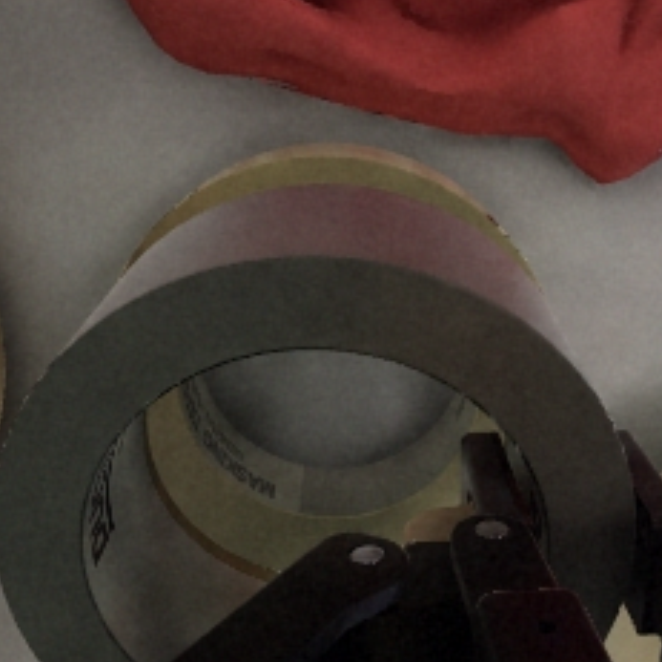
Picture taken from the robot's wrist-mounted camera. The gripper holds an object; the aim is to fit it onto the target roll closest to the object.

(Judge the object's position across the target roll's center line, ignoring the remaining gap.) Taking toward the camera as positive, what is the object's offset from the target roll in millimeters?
6.7 mm
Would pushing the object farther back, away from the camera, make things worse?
No
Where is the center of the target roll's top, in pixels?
(329, 389)
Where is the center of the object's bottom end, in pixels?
(327, 430)
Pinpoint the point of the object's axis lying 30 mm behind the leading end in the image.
(322, 506)
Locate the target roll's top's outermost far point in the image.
(311, 578)
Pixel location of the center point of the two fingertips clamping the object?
(542, 479)
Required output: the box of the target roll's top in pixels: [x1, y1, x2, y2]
[98, 157, 559, 577]
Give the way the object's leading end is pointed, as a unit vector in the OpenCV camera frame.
[0.00, -0.42, 0.91]
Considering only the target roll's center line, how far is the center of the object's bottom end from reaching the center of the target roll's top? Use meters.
0.0349 m
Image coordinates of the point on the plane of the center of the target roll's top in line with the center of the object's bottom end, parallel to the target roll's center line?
(332, 365)
